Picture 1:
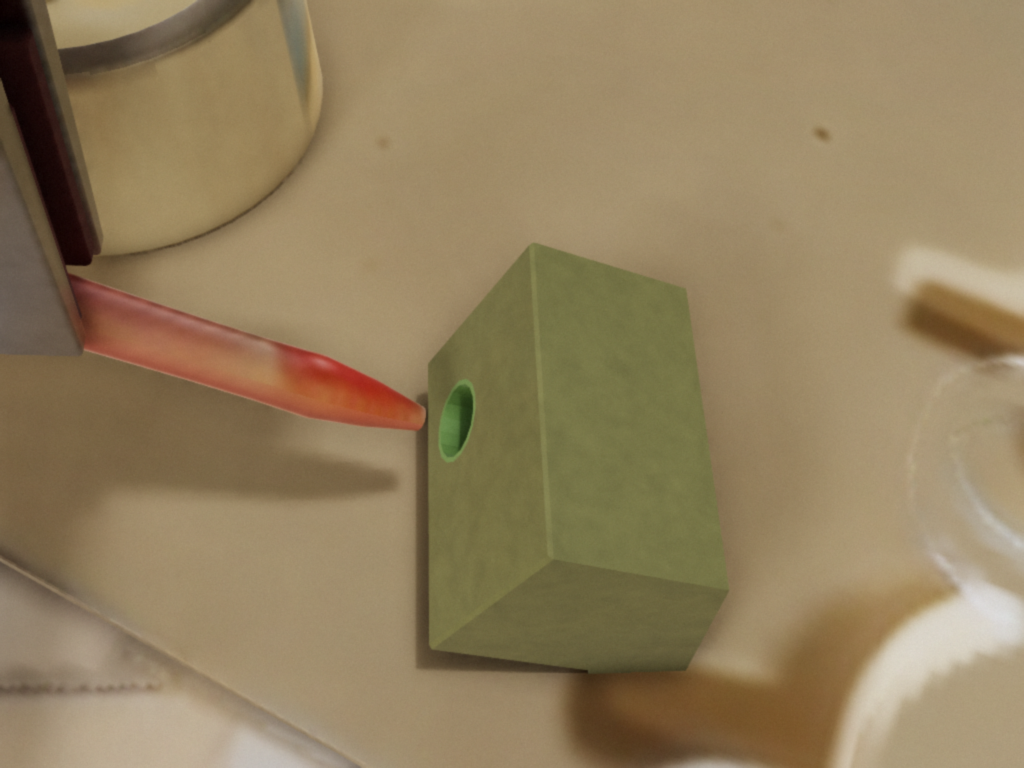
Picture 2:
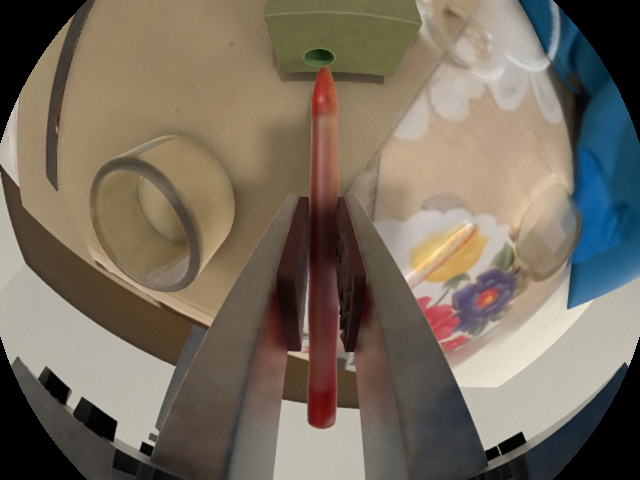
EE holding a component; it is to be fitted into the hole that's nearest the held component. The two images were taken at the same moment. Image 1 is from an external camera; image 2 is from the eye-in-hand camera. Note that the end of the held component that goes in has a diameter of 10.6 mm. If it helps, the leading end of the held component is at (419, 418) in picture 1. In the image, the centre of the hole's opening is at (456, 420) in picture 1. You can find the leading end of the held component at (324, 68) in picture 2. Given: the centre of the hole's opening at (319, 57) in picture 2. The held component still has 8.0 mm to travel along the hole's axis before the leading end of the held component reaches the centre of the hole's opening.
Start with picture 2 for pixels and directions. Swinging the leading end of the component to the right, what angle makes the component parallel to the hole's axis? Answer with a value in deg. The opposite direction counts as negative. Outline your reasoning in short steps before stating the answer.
Leading end at (324, 68)
50 mm back along its center line: (324, 173)
If it were straight, that would be at (324, 177)
The difference has a component of 0.3 px to the left
At about 2.75 px/mm, that's 0.3 / 2.75 = 0.1 mm
Its rear end leans asin(0.1 / 50) = 0° that way
Answer: 0

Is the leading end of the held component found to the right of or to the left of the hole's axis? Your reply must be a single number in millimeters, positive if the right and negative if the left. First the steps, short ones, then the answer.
Leading end at (324, 68), hole at (319, 57)
Gap along the axis ≈ 8.0 mm
Pushed straight in, it lands at (324, 55)
Its miss has a component of 5.4 px to the right
Scale that way ≈ 2.26 px/mm
Offset = 5.4 / 2.26 = 2.4 mm
Answer: 2.4

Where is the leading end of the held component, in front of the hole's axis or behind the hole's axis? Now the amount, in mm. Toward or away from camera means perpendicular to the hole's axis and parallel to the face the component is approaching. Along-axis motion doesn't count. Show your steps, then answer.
Picture 2: leading end at (324, 68), hole at (319, 57)
Picture 1: leading end at (419, 418), hole at (456, 420)
Let g be the gap along the axis, d the offset away from picture 2's camera, and s the offset to the right in picture 2
s ≈ 2.4 mm
In picture 2 it looks 5.1 mm out along the axis: 0.78 g + 0.63 d - 0.01 s = 5.1
In picture 1 it looks 1.1 mm across the axis (down is positive): 0.54 d + 0.84 s = 1.1
Solving: g = 7.9 mm, d = -1.7 mm
Answer: 1.7 mm in front

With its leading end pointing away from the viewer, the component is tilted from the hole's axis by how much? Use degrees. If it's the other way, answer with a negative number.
8

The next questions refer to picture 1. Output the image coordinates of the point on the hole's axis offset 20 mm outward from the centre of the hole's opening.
(350, 396)

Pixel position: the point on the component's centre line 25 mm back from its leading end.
(287, 377)

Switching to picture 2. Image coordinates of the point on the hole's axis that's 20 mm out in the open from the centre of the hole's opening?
(318, 92)

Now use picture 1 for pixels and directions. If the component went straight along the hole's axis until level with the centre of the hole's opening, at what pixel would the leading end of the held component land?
(461, 427)
